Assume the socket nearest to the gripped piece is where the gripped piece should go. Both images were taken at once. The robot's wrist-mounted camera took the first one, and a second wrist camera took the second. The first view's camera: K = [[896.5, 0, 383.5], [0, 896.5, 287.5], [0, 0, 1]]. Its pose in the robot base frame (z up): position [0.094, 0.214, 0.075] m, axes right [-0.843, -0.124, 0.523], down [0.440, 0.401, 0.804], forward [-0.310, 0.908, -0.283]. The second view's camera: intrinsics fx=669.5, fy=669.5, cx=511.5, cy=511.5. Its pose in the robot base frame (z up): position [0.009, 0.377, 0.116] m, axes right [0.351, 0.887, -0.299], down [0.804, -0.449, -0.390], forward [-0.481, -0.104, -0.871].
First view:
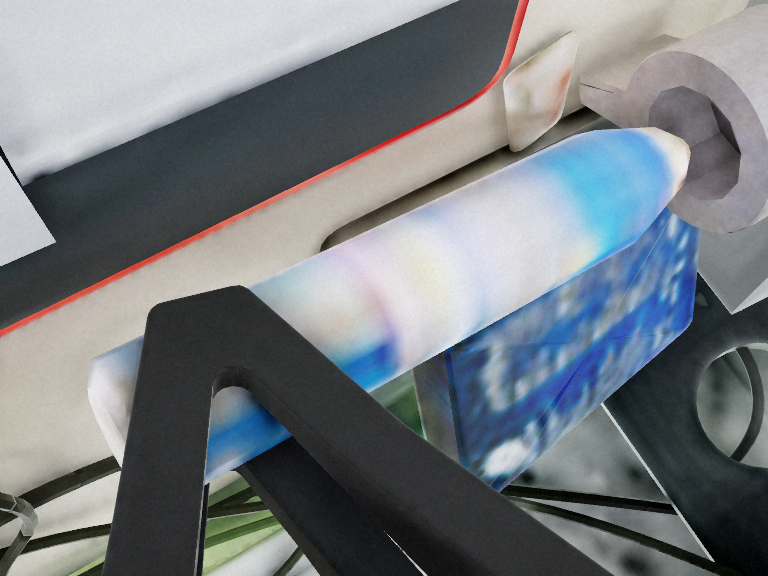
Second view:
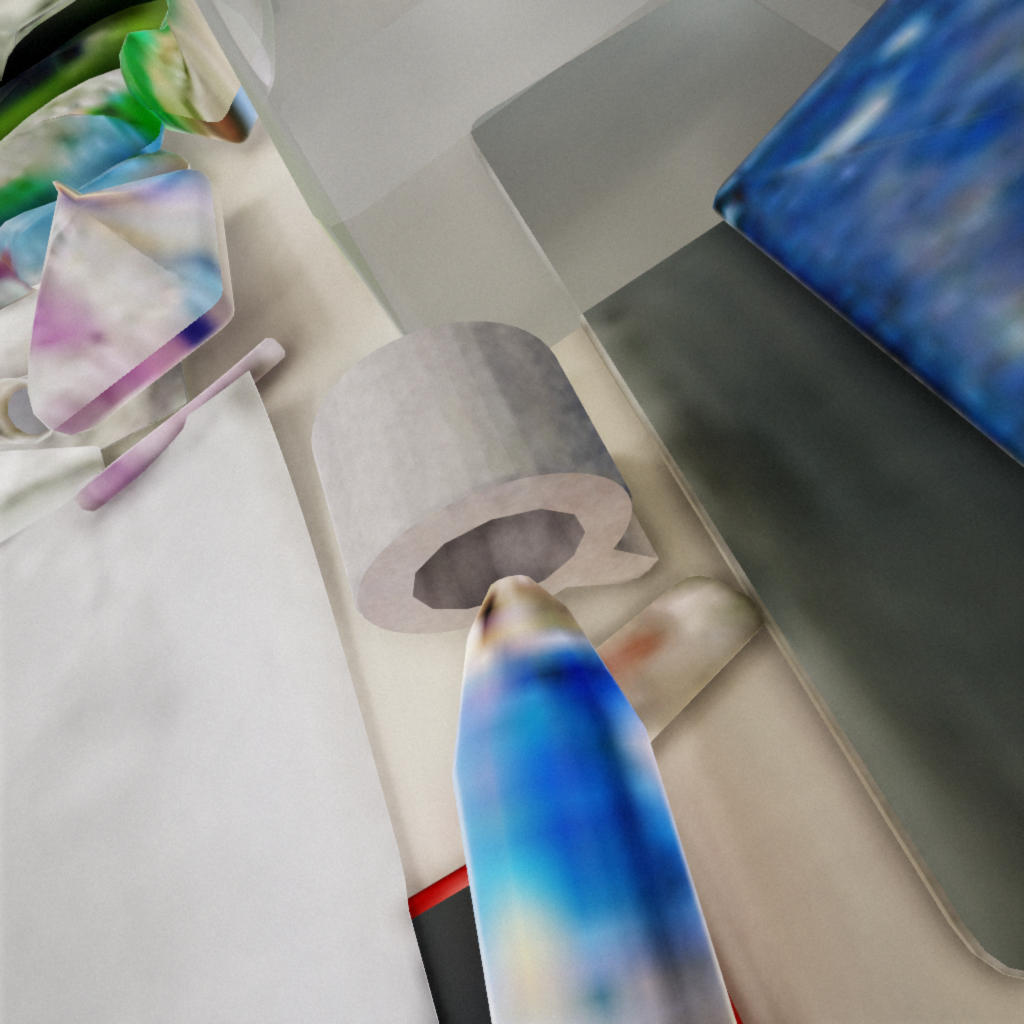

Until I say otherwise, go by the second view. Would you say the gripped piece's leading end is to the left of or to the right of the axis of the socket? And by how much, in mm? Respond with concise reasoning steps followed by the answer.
Leading end at (510, 585), socket at (500, 563)
Gap along the axis ≈ 3.5 mm
Pushed straight in, it lands at (501, 563)
Its miss has a component of 1.4 px to the right
Scale that way ≈ 7.17 px/mm
Offset = 1.4 / 7.17 = 0.2 mm
=> right, 0.2 mm
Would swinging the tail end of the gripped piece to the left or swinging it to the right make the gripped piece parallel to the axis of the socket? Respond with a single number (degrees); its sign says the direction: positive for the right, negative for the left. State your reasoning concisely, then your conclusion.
Leading end at (510, 585)
30 mm back along its center line: (565, 819)
If it were straight, that would be at (601, 807)
The difference has a component of 37.7 px to the left
At about 8.68 px/mm, that's 37.7 / 8.68 = 4.3 mm
Its tail end leans asin(4.3 / 30) = 8° that way, so its leading end points to the right
=> 8
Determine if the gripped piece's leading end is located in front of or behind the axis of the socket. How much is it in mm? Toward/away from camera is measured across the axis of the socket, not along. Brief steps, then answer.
The second view: leading end at (510, 585), socket at (500, 563)
The first view: leading end at (678, 151), socket at (691, 144)
Let g be the gap along the axis, d the offset away from the second view's camera, and s the offset to the right in the second view
s ≈ 0.2 mm
In the second view it looks 3.2 mm out along the axis: 0.91 g + 0.42 d = 3.2
In the first view it looks -0.1 mm across the axis (down is positive): -0.99 d + 0.11 s = -0.1
Solving: g = 3.5 mm, d = 0.1 mm
=> behind, 0.1 mm
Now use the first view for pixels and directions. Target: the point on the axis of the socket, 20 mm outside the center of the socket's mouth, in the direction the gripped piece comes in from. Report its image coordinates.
(618, 183)
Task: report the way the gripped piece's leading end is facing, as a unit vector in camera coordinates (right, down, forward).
[0.80, -0.40, 0.44]
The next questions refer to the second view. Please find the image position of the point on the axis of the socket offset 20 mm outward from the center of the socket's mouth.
(555, 698)
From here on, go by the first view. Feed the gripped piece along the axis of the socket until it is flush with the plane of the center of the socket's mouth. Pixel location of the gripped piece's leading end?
(690, 144)
